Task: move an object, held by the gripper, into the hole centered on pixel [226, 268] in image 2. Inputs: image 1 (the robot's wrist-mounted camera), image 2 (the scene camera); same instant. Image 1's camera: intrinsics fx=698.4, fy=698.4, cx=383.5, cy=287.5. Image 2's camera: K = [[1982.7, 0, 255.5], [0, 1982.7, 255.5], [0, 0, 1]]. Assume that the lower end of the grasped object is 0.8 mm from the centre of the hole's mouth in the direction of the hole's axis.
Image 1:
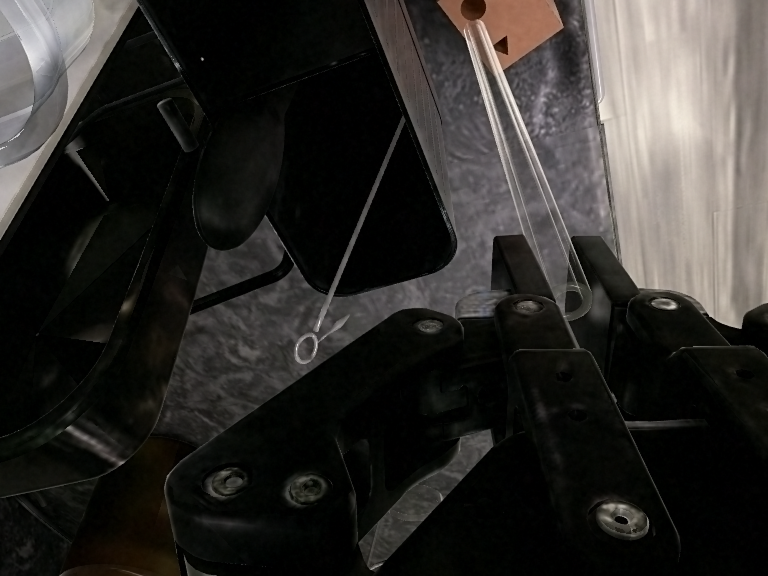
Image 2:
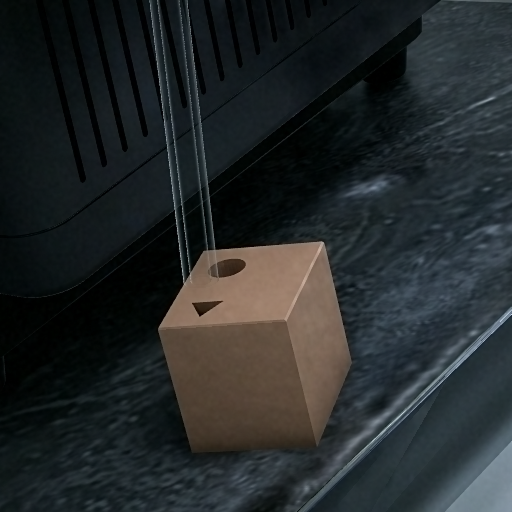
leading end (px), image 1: [474, 30]
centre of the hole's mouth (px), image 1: [473, 8]
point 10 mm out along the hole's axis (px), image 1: [474, 17]
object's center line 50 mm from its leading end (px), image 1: [487, 65]
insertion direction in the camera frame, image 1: [0.04, -0.68, 0.73]
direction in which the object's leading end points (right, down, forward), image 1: [0.01, -0.58, 0.82]
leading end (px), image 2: [201, 281]
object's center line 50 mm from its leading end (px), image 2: [181, 116]
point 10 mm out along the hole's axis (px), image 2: [219, 237]
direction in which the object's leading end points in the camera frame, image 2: [0.10, 0.92, 0.39]
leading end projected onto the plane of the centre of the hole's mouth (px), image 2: [201, 283]
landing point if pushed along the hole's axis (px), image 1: [474, 30]

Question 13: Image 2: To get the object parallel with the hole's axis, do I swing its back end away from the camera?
no

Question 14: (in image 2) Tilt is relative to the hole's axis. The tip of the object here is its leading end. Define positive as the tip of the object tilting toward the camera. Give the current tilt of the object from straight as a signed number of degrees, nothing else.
2.1

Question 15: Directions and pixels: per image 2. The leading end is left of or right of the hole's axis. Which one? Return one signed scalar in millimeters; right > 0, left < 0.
-8.1

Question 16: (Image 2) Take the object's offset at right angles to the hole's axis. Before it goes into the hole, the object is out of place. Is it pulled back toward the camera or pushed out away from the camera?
Pulled back

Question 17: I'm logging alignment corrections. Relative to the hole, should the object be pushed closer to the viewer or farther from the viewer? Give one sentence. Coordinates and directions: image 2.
It should be pushed farther from the viewer.

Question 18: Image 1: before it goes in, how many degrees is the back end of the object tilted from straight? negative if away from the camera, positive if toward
+7.0°
